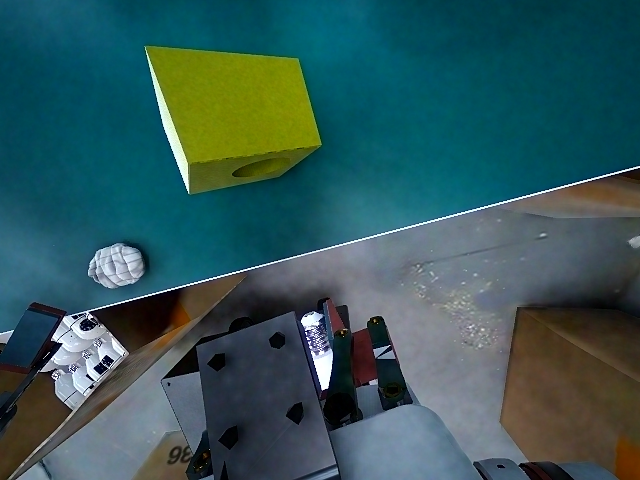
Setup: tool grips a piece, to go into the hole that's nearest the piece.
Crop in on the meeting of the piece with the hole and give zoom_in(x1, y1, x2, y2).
zoom_in(120, 70, 420, 370)
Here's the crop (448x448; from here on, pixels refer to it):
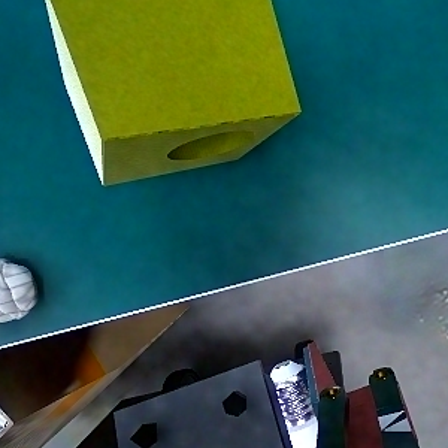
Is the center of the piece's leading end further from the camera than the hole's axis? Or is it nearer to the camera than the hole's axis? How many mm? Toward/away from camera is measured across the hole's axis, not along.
Can't tell exactly from this view: probably between 11.0 mm nearer and 3.0 mm further. I'd look again from closer, or from another side.
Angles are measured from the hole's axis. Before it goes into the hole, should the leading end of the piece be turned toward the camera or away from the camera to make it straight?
toward
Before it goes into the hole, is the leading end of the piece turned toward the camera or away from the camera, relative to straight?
away
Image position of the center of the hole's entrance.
(212, 146)
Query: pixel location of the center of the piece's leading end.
(282, 364)
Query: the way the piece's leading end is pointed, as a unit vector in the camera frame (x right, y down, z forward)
[-0.33, -0.94, 0.01]
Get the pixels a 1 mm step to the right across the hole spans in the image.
2.1
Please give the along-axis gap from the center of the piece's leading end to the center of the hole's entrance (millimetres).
115.9 mm
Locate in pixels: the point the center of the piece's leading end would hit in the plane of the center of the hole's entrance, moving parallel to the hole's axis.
(212, 145)
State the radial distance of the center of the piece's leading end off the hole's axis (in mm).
2.3 mm
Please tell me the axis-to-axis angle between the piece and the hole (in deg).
9.9 degrees
